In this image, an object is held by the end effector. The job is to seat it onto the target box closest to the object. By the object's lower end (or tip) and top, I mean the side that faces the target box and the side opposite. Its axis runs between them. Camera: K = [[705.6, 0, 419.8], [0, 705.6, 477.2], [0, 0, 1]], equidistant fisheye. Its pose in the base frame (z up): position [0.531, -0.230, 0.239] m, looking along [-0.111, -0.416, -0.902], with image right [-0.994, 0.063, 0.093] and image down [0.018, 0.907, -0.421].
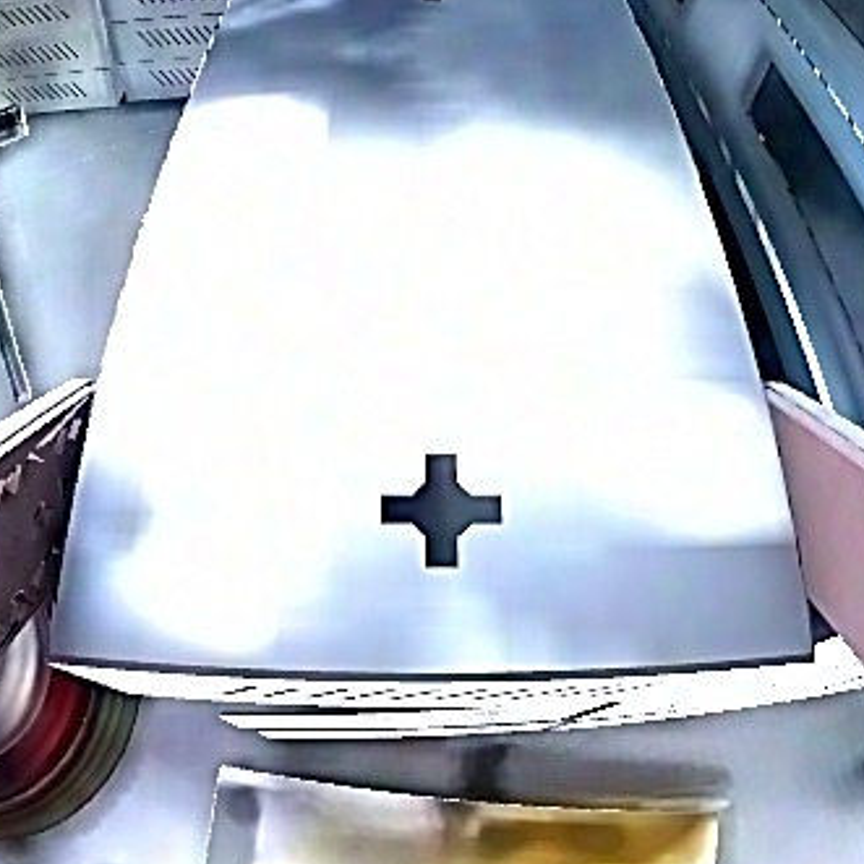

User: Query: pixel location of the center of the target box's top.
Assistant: [409, 386]

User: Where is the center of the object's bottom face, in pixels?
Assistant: [429, 262]

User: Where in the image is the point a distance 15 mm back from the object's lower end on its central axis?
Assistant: [429, 206]

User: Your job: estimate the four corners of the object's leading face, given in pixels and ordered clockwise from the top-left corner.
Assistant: [258, 51], [595, 53], [728, 692], [129, 693]

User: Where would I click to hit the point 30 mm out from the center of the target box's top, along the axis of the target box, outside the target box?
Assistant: [419, 315]

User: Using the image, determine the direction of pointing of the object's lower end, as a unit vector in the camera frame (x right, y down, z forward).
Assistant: [0.00, 0.41, 0.91]

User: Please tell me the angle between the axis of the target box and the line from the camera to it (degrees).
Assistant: 33

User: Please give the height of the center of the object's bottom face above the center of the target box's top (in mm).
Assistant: 53

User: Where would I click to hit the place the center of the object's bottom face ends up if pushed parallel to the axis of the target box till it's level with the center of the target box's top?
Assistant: [407, 402]

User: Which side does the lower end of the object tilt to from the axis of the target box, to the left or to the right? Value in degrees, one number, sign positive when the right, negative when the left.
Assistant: 5

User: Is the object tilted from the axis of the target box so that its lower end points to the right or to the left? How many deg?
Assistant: 5° right

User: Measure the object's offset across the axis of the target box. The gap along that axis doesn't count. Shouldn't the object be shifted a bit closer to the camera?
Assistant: No

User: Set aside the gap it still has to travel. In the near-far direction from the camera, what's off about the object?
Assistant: It's too near the camera.

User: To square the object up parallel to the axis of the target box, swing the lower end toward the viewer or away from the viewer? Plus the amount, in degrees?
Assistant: 1° toward

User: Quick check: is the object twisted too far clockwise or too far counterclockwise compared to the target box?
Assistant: clockwise

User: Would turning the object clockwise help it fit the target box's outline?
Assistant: No.

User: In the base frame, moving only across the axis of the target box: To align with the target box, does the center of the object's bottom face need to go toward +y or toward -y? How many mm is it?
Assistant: 5 mm -y

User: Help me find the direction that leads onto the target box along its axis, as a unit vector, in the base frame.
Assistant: [0.00, 0.00, -1.00]

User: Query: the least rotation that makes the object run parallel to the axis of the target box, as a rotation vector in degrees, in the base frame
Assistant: [1, -5, 0]

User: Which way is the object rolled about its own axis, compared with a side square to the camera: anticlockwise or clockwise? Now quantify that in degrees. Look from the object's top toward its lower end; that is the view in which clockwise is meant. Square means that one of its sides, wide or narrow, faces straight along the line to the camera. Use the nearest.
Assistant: 1° anticlockwise
